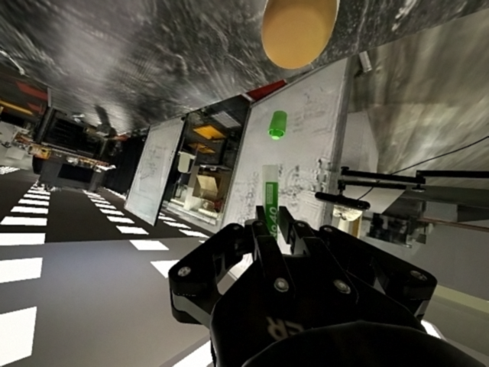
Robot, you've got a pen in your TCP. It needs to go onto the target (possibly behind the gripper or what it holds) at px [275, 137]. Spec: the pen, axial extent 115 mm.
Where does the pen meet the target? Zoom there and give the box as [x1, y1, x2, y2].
[220, 120, 320, 220]
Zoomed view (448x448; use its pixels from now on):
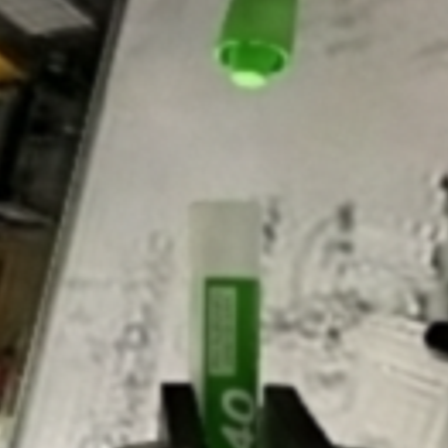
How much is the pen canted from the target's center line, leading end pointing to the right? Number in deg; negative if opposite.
-11
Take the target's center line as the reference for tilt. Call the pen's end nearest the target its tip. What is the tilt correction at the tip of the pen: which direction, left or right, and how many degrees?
Right, 11°
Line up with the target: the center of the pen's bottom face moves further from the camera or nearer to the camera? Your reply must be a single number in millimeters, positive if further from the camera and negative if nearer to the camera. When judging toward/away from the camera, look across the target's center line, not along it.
-2
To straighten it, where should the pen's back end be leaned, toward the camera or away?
It should be leaned toward the camera.
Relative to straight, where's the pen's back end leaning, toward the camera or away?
It's leaning away from the camera.
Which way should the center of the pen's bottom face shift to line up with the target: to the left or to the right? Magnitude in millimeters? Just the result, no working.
1 mm left
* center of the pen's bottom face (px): (225, 205)
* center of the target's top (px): (248, 79)
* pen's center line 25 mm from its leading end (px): (224, 307)
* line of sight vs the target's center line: 65°
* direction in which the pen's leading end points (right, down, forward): [0.02, -1.00, 0.06]
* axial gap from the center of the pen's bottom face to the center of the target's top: 32 mm
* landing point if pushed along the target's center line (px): (250, 84)
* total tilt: 12°
